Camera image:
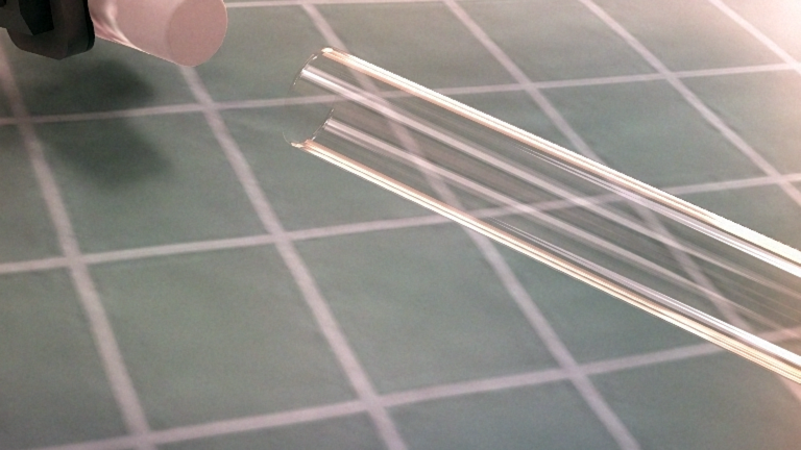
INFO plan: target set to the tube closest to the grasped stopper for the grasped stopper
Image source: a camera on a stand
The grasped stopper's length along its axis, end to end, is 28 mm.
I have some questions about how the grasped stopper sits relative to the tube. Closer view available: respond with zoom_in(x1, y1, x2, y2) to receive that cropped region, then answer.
zoom_in(0, 0, 430, 430)
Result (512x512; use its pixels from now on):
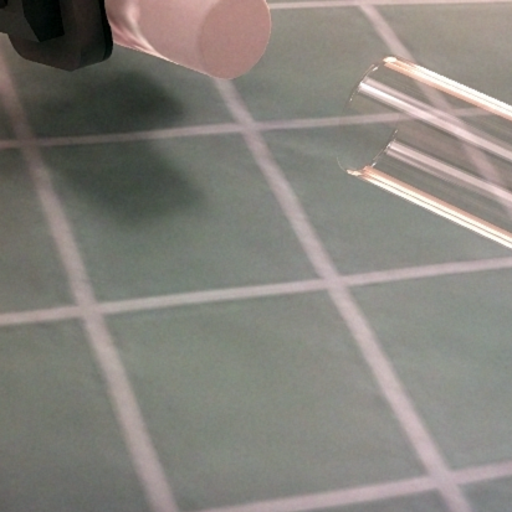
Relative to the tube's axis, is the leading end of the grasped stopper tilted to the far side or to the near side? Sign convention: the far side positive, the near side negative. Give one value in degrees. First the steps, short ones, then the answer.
Leading end at (236, 34)
10 mm back along its center line: (197, 17)
If it were straight, that would be at (188, 13)
The difference has a component of 8.2 px to the far side
At about 3.35 px/mm, that's 8.2 / 3.35 = 2.4 mm
Its tail end leans asin(2.4 / 10) = 14° that way, so its leading end points to the near side
So: -14
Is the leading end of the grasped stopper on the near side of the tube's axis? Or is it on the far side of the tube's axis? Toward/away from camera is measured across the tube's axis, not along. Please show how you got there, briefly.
Leading end at (236, 34), tube at (372, 114)
Gap along the axis ≈ 30.6 mm
Pushed straight in, it lands at (390, 103)
Its miss has a component of 12.1 px to the far side
Scale that way ≈ 2.85 px/mm
Offset = 12.1 / 2.85 = 4.2 mm
So: Far side
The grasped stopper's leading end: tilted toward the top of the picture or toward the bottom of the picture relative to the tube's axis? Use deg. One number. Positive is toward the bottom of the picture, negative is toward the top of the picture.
0
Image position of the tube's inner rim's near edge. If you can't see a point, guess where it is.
(347, 103)
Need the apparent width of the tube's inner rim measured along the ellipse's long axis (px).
116 px
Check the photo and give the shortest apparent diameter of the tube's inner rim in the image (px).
52 px
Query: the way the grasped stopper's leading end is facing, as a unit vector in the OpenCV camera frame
[0.73, 0.37, -0.58]
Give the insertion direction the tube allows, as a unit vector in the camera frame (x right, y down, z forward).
[0.84, 0.40, -0.36]
